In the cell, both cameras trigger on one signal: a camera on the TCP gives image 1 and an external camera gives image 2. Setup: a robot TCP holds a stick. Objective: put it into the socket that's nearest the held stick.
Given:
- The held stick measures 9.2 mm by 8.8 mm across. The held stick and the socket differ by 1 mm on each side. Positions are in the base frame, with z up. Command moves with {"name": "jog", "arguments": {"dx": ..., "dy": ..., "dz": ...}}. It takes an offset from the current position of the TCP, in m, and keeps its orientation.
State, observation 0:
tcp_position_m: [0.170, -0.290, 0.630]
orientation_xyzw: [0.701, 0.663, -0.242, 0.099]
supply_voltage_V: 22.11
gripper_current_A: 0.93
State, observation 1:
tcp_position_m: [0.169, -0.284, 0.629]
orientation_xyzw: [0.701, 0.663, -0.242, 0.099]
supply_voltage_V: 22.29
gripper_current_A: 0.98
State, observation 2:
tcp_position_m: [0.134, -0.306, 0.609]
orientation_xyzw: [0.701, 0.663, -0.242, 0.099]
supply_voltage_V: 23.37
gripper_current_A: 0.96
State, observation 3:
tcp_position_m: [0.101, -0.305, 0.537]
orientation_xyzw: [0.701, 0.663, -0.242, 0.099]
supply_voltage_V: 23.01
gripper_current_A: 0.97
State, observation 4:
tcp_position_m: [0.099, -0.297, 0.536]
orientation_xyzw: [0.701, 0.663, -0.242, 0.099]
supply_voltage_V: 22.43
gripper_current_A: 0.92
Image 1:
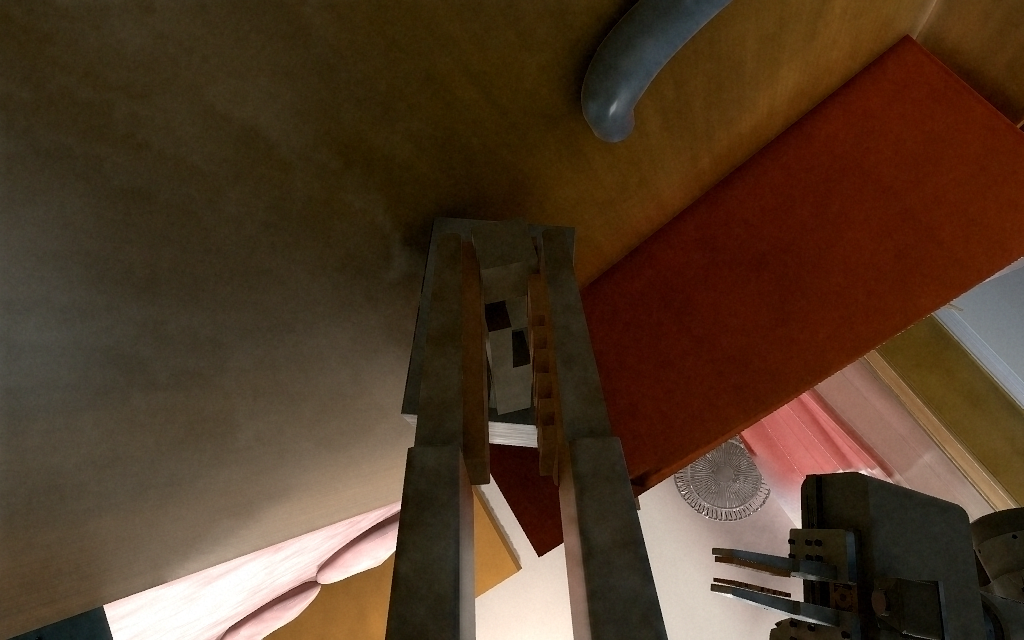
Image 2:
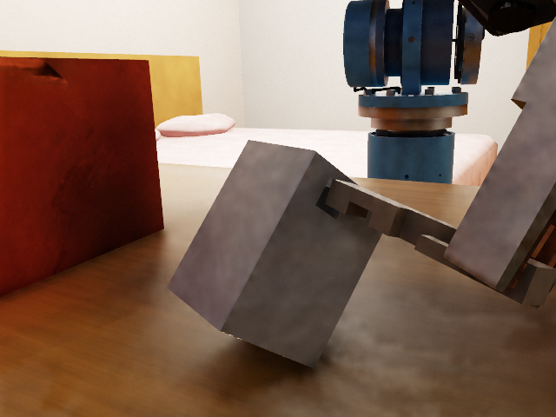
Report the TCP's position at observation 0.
[0.170, -0.290, 0.630]
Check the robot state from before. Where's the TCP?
[0.099, -0.297, 0.536]
